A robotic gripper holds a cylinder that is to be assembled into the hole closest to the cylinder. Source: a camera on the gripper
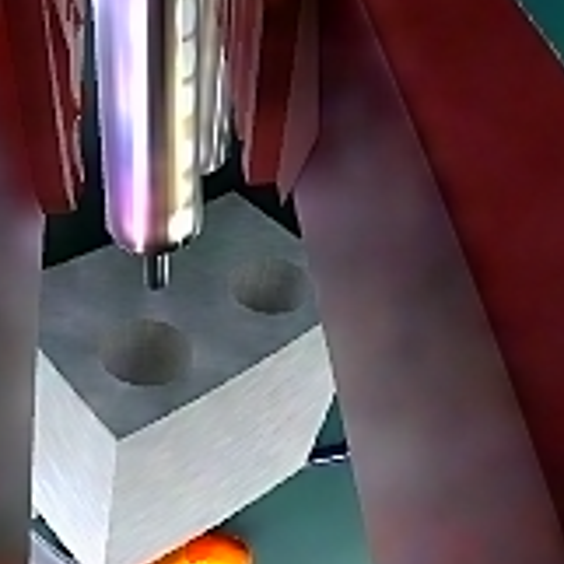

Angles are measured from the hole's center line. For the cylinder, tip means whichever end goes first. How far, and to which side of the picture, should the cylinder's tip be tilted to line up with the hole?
6° to the left
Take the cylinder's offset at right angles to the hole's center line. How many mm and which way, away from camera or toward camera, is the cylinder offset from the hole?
2.5 mm away from the camera.
